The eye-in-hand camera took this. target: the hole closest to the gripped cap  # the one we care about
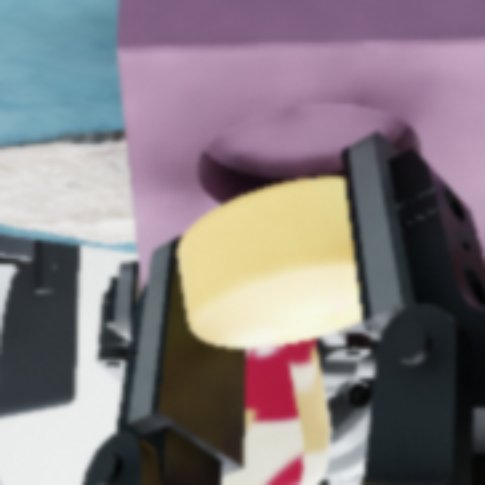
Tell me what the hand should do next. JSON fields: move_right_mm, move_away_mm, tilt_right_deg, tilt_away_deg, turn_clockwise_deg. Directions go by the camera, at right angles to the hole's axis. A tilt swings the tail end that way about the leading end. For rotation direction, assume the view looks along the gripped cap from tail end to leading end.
{"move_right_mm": 6.8, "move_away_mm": 2.6, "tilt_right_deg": -8, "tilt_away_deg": -4, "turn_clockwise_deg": 0}
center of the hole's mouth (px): [309, 166]
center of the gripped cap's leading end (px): [280, 222]
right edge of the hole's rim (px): [421, 153]
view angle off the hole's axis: 60°
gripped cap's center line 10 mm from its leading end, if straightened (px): [286, 274]
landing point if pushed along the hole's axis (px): [274, 164]
